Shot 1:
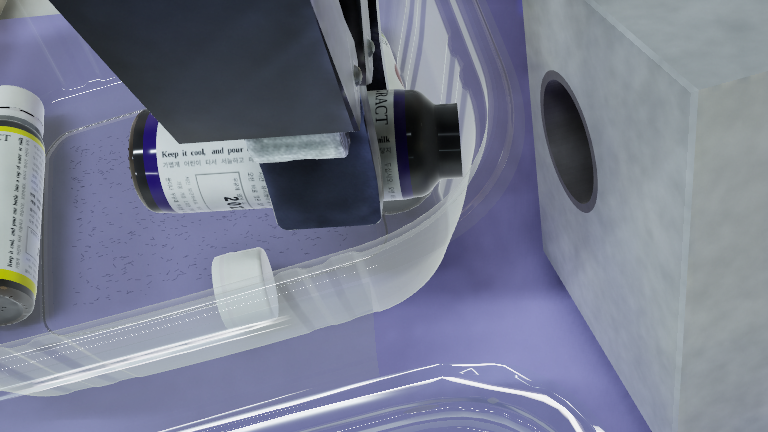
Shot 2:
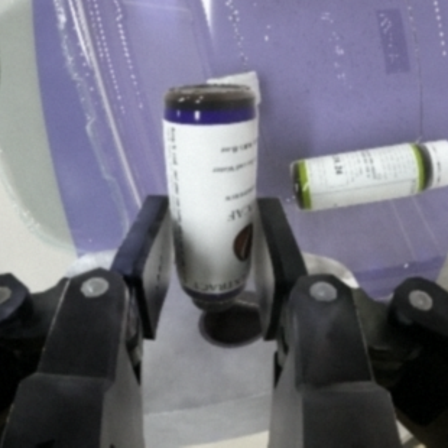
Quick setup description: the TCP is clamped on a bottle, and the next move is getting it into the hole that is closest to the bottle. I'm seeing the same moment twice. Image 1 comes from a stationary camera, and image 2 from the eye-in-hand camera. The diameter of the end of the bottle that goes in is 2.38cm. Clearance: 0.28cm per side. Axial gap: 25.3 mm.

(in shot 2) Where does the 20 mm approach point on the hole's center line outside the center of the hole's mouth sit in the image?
[225, 283]
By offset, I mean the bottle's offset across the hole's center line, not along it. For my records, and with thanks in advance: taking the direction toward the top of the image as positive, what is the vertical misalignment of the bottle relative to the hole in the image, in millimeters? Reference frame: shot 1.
+6.7 mm
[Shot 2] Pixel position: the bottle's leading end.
[214, 295]
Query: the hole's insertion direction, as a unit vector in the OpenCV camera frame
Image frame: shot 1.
[0.96, -0.27, 0.05]
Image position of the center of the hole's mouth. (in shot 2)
[236, 317]
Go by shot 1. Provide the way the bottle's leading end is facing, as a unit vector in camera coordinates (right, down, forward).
[0.99, -0.06, -0.08]
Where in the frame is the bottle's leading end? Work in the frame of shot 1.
[460, 140]
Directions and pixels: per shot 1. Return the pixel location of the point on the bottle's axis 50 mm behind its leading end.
[232, 156]
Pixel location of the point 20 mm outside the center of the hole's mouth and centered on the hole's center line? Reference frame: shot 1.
[483, 165]
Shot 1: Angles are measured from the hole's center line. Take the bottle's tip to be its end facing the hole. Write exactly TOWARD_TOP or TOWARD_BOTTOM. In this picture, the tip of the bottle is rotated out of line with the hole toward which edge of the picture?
TOWARD_BOTTOM
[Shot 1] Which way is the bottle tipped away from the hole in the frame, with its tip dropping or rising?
dropping
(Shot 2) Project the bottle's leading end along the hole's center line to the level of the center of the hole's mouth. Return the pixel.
[230, 338]
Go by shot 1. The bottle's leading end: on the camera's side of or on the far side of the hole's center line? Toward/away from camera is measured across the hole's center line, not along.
camera's side
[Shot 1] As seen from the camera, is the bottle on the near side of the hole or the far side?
near
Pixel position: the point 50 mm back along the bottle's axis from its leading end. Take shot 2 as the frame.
[210, 161]
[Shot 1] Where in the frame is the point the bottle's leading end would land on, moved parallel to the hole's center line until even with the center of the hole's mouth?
[572, 109]
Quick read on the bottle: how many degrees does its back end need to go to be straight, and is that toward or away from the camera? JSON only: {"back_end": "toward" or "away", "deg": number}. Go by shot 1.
{"back_end": "toward", "deg": 8}
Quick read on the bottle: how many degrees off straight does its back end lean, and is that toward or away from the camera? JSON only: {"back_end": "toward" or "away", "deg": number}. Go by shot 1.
{"back_end": "away", "deg": 8}
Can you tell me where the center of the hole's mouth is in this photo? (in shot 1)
[567, 142]
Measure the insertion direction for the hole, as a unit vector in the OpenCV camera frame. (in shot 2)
[0.26, 0.91, 0.32]
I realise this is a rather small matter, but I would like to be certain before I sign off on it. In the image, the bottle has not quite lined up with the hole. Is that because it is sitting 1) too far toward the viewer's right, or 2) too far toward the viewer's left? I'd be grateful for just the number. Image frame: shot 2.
2
